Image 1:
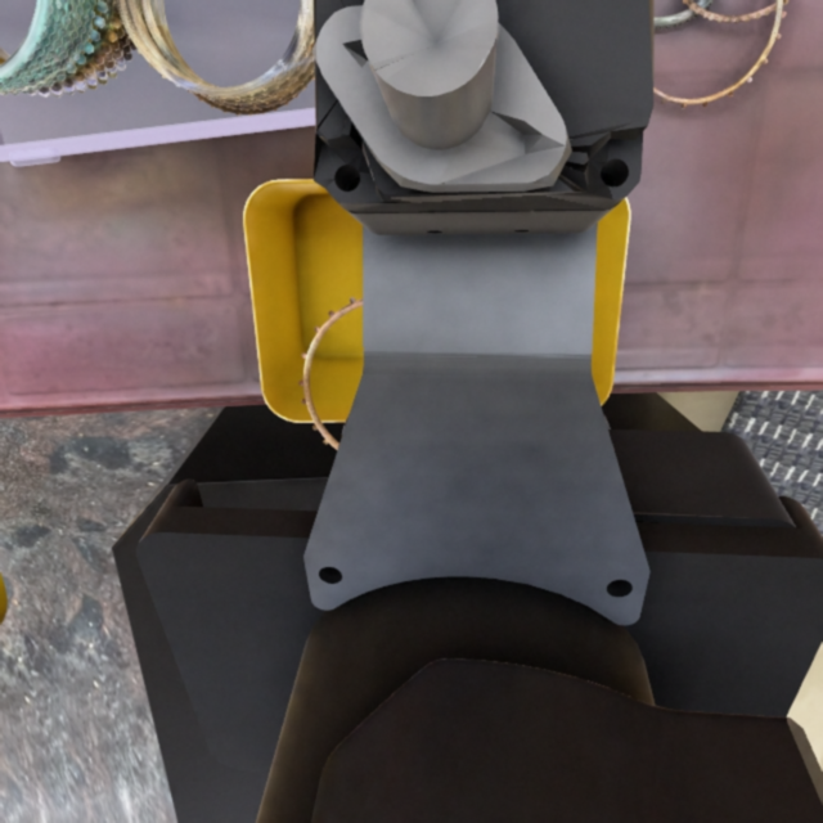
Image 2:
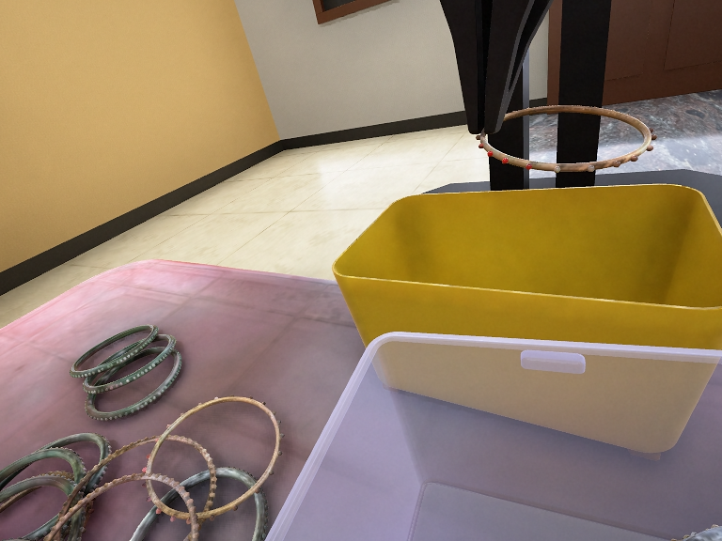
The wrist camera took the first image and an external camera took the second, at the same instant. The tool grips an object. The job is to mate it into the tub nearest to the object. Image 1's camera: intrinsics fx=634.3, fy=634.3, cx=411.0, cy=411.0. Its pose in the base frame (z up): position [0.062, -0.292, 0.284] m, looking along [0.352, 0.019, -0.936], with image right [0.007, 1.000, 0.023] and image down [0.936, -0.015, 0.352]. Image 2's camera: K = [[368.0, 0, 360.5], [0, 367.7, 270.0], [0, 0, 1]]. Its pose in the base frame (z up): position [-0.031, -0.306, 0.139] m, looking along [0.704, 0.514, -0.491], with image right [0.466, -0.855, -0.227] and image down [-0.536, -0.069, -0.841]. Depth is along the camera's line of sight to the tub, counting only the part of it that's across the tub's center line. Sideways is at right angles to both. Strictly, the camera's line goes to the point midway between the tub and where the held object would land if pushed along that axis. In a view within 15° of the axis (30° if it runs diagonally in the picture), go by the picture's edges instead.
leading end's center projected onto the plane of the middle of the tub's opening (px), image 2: (555, 210)
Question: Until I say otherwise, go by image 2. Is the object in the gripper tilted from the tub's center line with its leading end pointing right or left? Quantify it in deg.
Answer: 8° left
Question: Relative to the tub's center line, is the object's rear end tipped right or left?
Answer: right
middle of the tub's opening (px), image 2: (505, 230)
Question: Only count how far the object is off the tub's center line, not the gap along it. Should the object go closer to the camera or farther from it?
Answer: Closer
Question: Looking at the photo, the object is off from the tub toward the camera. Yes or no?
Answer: No
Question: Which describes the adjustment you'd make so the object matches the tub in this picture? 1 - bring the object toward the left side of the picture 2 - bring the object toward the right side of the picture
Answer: 1
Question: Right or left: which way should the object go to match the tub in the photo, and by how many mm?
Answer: Left, 18.4 mm
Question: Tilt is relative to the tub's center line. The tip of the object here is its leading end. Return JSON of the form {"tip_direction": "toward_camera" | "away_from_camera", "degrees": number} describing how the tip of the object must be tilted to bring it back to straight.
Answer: {"tip_direction": "toward_camera", "degrees": 8}
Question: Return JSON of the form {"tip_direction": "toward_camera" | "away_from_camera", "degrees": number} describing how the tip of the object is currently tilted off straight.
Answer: {"tip_direction": "away_from_camera", "degrees": 8}
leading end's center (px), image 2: (558, 137)
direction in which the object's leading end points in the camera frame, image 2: [0.14, 0.75, 0.64]
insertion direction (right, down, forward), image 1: [-0.02, -0.35, 0.94]
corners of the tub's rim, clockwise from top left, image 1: (244, 184), (630, 181), (605, 414), (266, 419)
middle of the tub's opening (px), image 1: (437, 307)
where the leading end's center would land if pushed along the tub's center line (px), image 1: (391, 358)
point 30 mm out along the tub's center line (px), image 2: (502, 155)
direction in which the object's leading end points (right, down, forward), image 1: [0.13, -0.24, 0.96]
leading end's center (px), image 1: (390, 384)
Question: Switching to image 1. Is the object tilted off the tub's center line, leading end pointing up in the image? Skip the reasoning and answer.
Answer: no
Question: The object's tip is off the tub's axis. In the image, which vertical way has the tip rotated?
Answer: Down
